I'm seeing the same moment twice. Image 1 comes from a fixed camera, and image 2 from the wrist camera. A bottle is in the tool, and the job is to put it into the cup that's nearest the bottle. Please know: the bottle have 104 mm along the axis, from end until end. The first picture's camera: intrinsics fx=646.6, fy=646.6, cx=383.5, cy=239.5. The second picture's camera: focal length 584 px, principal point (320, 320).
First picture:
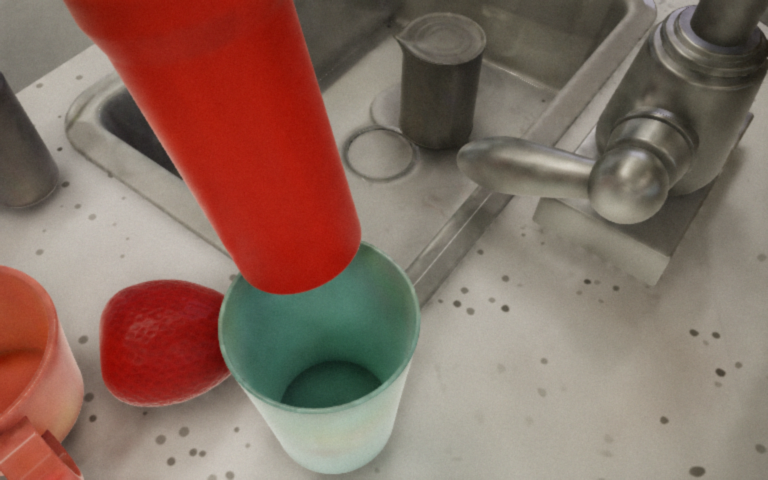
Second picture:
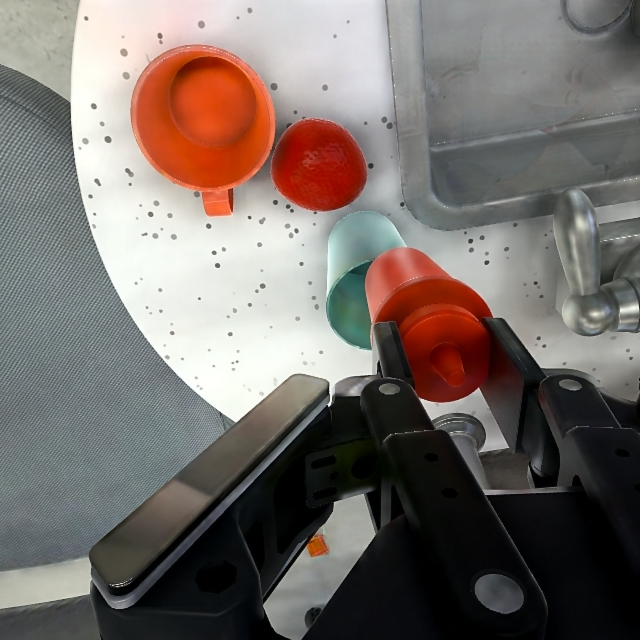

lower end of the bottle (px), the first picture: (301, 247)
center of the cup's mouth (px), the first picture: (319, 315)
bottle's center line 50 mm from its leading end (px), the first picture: (222, 72)
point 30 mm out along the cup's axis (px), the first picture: (308, 243)
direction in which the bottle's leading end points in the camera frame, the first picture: [0.21, 0.68, 0.70]
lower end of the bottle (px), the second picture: (401, 282)
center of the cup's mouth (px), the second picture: (380, 306)
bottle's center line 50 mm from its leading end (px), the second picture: (420, 316)
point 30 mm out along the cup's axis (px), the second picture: (390, 345)
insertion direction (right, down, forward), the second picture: [-0.05, -0.53, 0.85]
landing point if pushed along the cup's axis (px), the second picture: (399, 276)
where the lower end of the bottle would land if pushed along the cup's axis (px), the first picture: (303, 260)
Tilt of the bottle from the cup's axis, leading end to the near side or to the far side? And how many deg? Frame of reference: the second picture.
far side, 15°
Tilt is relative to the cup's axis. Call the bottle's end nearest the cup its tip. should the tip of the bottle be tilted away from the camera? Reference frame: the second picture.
no
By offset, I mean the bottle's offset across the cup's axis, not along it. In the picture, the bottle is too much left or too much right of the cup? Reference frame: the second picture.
Too much right
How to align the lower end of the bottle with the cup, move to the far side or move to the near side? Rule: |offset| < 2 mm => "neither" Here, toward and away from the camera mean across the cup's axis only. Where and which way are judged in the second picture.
far side
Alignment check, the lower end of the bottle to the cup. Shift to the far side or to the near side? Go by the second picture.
far side
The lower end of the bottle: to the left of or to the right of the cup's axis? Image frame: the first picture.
left
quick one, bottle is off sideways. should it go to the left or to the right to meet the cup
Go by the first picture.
to the right
